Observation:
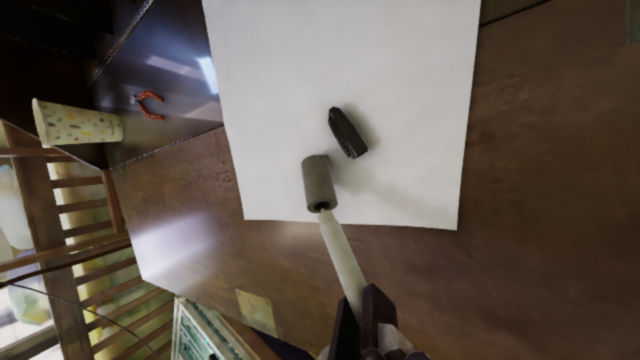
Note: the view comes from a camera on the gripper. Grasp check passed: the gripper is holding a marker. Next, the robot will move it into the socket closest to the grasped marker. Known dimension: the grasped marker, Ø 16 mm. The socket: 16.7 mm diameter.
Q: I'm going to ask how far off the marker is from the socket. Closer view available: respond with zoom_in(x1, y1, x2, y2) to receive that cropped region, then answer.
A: zoom_in(270, 200, 370, 300)
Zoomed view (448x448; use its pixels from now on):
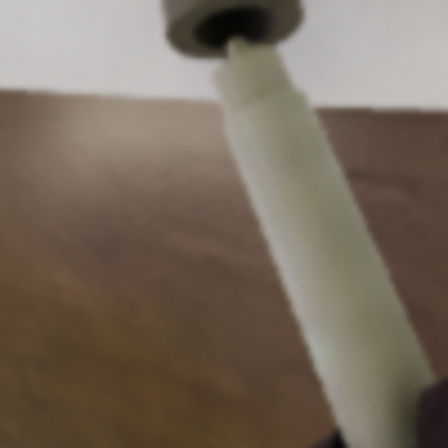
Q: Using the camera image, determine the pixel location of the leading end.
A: (234, 38)
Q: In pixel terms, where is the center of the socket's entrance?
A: (235, 28)
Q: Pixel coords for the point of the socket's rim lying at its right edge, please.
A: (278, 19)
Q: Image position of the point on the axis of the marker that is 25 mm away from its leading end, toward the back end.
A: (284, 158)
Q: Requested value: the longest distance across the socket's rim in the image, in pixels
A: 86 px
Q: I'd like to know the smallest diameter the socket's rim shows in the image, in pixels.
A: 40 px
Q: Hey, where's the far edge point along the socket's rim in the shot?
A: (239, 47)
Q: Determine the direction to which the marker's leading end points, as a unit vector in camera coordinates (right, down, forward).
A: [-0.34, -0.75, 0.57]
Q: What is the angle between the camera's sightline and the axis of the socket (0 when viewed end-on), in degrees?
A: 62.7°
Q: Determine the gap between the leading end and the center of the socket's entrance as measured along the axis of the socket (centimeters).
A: 0.32 cm
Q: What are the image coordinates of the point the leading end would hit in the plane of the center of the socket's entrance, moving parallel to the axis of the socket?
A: (231, 23)
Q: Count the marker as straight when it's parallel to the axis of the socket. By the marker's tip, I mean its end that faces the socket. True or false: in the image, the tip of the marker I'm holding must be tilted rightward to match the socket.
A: True
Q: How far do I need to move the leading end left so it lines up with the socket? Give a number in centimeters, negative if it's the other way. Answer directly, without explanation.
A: -0.06
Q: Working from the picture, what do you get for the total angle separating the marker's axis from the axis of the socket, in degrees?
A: 10.6°
